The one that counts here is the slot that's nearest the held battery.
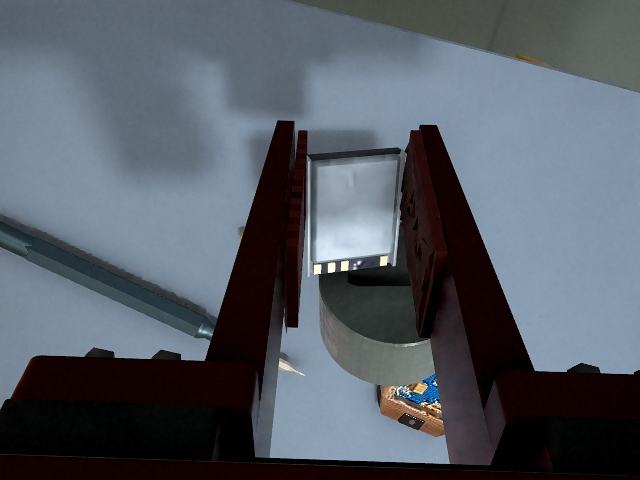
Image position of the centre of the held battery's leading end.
(350, 269)

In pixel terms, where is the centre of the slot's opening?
(394, 277)

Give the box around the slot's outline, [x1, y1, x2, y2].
[347, 269, 442, 286]

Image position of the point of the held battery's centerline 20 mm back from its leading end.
(353, 197)

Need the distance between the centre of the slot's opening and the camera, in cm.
15.5 cm

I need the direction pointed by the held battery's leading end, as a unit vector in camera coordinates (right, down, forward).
[-0.01, 0.88, 0.48]

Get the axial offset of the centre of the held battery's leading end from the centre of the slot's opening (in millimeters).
5.9

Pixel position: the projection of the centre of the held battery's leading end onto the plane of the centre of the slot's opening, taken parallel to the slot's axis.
(349, 283)

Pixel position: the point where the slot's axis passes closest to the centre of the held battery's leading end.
(396, 264)

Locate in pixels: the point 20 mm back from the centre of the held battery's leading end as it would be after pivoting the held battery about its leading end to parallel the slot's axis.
(352, 216)

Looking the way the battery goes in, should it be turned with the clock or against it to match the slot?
With it

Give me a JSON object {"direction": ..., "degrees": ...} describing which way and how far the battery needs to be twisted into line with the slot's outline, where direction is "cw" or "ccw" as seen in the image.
{"direction": "cw", "degrees": 15.4}

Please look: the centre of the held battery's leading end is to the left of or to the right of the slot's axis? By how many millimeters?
11.5 mm left

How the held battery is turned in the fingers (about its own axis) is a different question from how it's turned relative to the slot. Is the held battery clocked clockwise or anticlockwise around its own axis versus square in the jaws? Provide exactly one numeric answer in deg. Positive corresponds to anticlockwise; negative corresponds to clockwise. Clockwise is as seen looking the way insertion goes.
16.3

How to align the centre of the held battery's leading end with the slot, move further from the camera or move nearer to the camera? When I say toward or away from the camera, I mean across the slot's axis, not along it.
further

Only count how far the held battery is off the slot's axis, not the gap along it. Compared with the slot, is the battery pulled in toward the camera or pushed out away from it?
Pulled in

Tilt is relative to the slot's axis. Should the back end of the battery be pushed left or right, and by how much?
Right, 1.6°

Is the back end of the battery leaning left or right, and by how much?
Left, 1.6°

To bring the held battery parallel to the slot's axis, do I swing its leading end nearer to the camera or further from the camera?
further

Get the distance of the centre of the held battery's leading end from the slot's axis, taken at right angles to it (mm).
11.9
